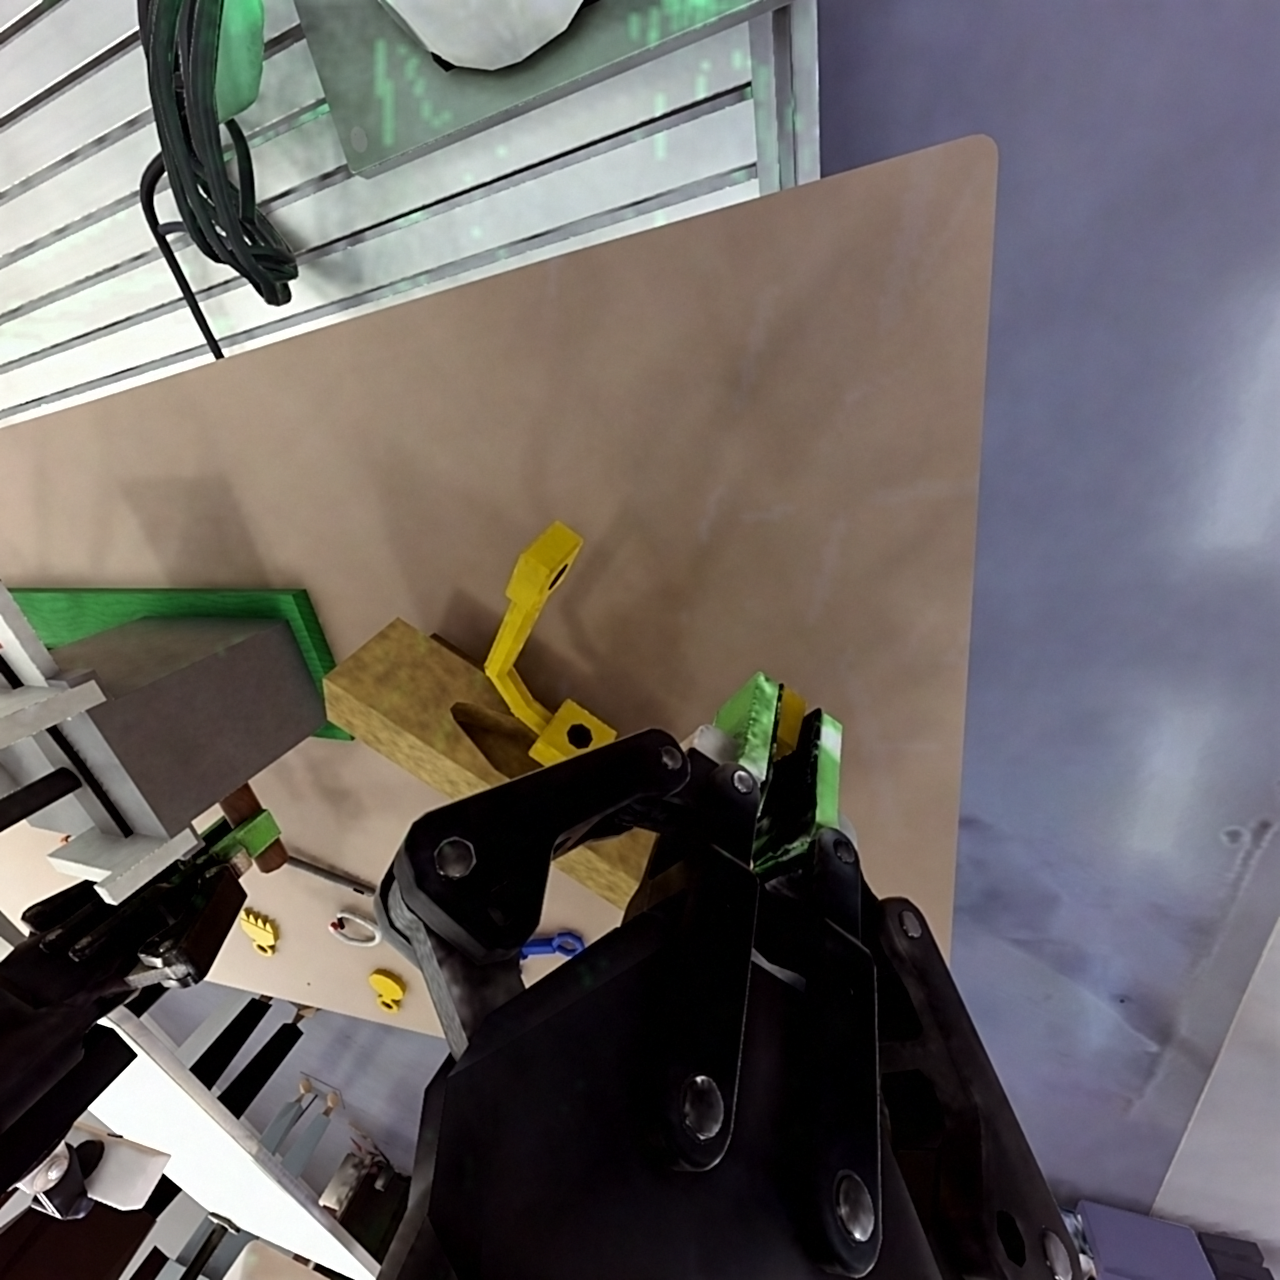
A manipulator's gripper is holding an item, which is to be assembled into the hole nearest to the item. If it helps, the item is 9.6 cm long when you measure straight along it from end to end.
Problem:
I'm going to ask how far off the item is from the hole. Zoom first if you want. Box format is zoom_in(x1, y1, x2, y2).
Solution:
zoom_in(290, 490, 720, 920)
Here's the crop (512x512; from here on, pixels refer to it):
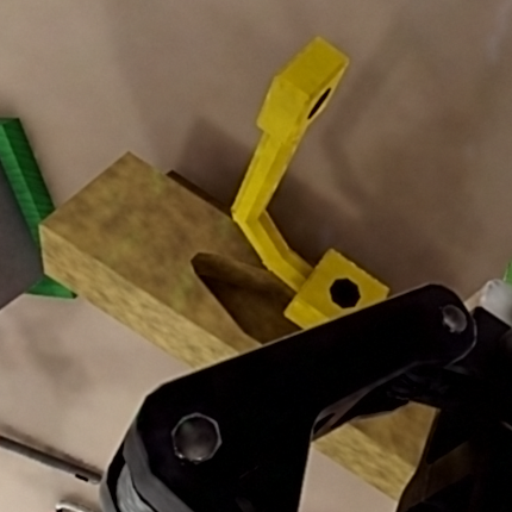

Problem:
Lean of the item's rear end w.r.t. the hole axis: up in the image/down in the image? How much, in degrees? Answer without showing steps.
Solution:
down, 2.7°

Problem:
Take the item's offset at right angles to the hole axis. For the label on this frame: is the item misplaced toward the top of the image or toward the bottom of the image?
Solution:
Top

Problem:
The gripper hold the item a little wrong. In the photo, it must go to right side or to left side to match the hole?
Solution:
Left side

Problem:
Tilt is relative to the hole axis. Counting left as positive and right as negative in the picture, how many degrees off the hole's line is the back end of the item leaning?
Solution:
-2.3°

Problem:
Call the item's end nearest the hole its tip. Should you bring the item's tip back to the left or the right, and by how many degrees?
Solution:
The right, 2.3°
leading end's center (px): [329, 309]
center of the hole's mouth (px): [295, 322]
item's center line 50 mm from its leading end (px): [383, 250]
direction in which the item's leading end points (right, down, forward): [-0.43, 0.51, 0.74]
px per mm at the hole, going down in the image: 2.7
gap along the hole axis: 3.3 mm
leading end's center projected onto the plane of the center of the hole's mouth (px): [327, 313]
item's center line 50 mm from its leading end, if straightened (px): [377, 241]
